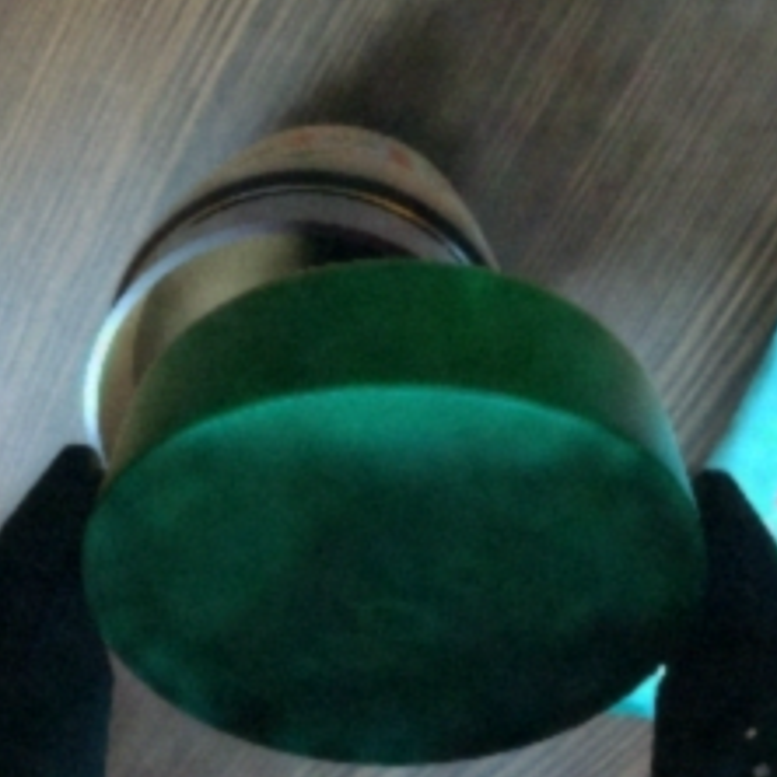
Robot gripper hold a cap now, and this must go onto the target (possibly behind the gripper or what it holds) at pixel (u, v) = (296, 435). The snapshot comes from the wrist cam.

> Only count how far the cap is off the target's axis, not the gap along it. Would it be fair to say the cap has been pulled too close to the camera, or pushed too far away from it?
pushed

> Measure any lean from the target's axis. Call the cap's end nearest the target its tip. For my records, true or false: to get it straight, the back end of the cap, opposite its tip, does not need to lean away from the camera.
True

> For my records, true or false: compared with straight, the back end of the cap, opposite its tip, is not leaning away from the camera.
False

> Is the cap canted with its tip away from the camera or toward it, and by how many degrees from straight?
Tip toward the camera, 14°

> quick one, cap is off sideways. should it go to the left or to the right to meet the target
to the left

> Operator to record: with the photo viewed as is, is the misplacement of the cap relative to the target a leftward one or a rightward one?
Rightward
